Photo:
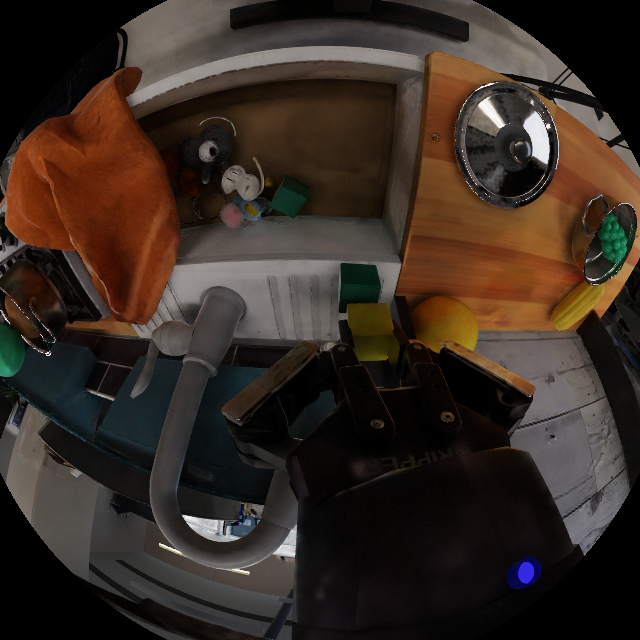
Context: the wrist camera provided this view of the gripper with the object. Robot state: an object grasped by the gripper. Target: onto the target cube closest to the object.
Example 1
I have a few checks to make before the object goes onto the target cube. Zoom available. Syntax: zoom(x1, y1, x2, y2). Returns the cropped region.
zoom(300, 270, 400, 370)
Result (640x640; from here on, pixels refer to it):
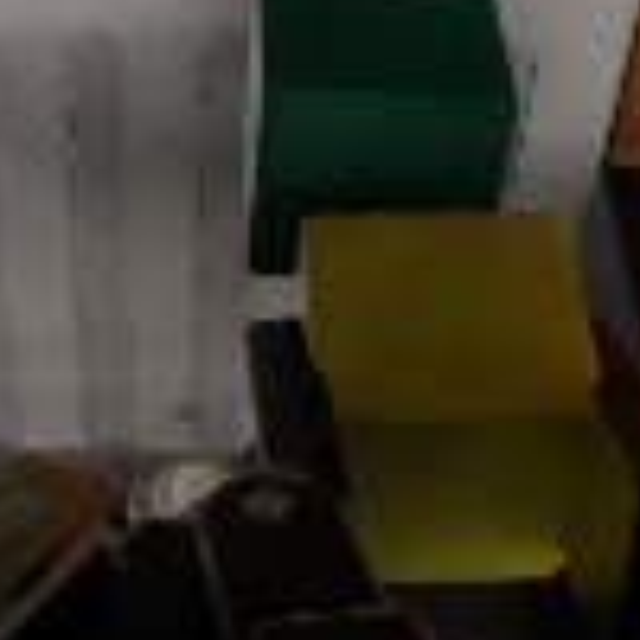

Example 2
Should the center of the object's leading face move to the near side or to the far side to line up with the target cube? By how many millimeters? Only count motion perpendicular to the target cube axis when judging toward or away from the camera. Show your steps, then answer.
Leading end at [420, 300], target cube at [380, 200]
Gap along the axis ≈ 10.8 mm
Pushed straight on, it lands at [412, 235]
Its miss has a component of 38.3 px to the far side
Scale that way ≈ 6.07 px/mm
Offset = 38.3 / 6.07 = 6.3 mm
So: 6.3 mm to the near side

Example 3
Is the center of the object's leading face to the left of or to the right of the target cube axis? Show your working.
Leading end at [420, 300], target cube at [380, 200]
Gap along the axis ≈ 10.8 mm
Pushed straight on, it lands at [412, 235]
Its miss has a component of 27.6 px right
Scale that way ≈ 8.42 px/mm
Offset = 27.6 / 8.42 = 3.3 mm
So: Right

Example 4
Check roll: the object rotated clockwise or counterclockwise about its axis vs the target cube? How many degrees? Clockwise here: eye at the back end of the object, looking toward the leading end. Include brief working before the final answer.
Across its leading end, its midline runs from [294, 302] to [542, 299]
Matched to the target cube, that would run from [295, 297] to [541, 303]
So it's rolled about 3° counterclockwise
So: 3° counterclockwise

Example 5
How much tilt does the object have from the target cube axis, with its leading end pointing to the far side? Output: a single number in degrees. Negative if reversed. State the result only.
0

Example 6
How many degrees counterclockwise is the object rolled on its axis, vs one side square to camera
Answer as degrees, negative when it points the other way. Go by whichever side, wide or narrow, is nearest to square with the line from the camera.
-12
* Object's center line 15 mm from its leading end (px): [435, 402]
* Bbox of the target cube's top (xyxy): [246, 96, 526, 291]
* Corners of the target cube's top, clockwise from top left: [265, 96], [526, 111], [481, 291], [246, 281]
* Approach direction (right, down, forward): [0.04, -0.74, 0.67]
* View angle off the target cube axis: 43°
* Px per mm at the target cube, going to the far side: 6.2
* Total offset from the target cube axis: 7.1 mm
